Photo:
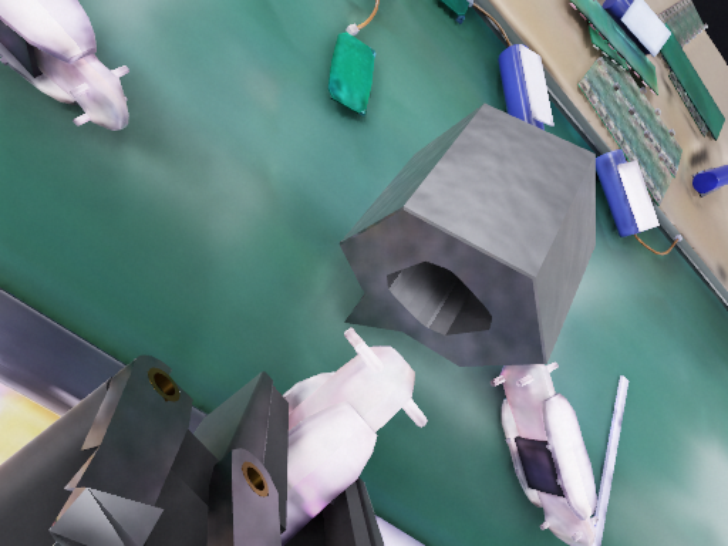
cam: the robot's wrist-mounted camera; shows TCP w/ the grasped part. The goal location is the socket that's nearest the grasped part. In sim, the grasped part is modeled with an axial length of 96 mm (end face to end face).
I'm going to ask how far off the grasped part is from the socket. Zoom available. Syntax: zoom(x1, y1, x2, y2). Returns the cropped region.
zoom(190, 106, 630, 546)
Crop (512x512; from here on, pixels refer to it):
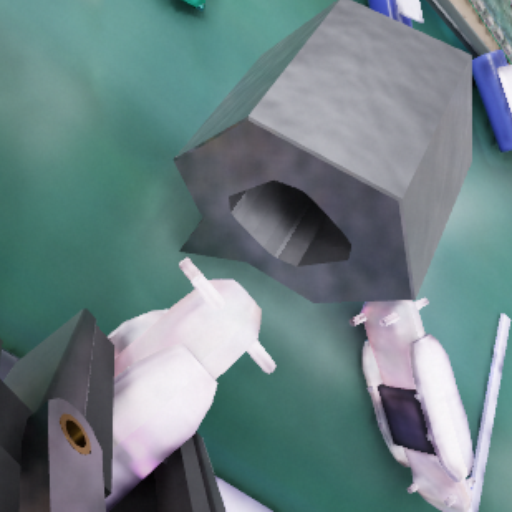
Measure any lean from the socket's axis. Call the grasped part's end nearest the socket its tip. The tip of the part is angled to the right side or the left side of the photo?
It is angled to the right side.
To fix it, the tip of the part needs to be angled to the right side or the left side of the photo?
It needs to be angled to the left side.
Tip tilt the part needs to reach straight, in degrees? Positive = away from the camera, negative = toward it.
+20°
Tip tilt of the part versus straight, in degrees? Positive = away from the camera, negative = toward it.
-20°
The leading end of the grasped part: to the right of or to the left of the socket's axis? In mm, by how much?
1 mm right
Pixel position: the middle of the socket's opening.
[286, 227]
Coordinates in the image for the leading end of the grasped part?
[246, 294]
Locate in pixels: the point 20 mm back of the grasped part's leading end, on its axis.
[187, 345]
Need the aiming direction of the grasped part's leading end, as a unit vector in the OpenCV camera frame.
[0.77, -0.63, 0.11]
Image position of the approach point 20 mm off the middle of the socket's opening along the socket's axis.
[252, 281]
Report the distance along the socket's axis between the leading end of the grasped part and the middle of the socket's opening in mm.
24 mm
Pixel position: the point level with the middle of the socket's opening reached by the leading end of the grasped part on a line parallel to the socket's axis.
[288, 227]
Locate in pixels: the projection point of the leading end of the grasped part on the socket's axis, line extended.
[245, 293]
